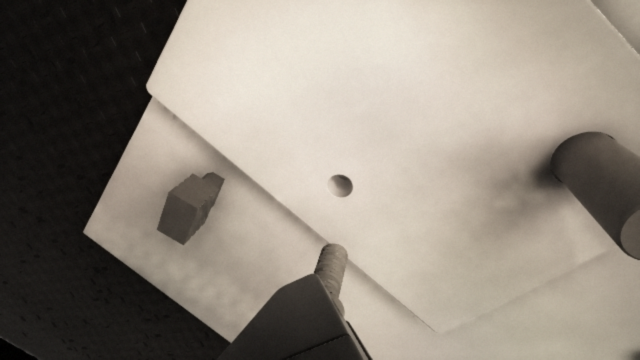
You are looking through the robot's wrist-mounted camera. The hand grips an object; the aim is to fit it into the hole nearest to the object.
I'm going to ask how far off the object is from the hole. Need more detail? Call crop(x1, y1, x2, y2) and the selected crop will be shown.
crop(250, 130, 430, 310)
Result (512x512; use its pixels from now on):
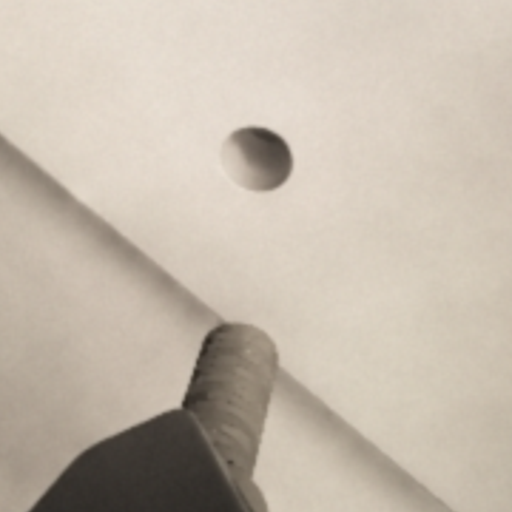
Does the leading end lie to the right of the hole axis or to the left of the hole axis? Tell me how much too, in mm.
5.6 mm right
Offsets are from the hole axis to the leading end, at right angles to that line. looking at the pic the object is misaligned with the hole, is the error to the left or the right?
to the right
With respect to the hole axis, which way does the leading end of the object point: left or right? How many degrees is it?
0.8° left
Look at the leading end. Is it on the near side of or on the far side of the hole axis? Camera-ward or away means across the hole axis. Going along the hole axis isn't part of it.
far side
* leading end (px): (240, 353)
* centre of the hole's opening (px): (255, 160)
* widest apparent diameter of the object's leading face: 78 px
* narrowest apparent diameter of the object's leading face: 59 px
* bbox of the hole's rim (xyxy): [220, 127, 290, 192]
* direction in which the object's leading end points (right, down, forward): [0.22, -0.45, 0.86]
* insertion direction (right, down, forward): [0.23, -0.44, 0.87]
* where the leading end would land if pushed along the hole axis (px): (278, 228)
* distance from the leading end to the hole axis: 10.1 mm
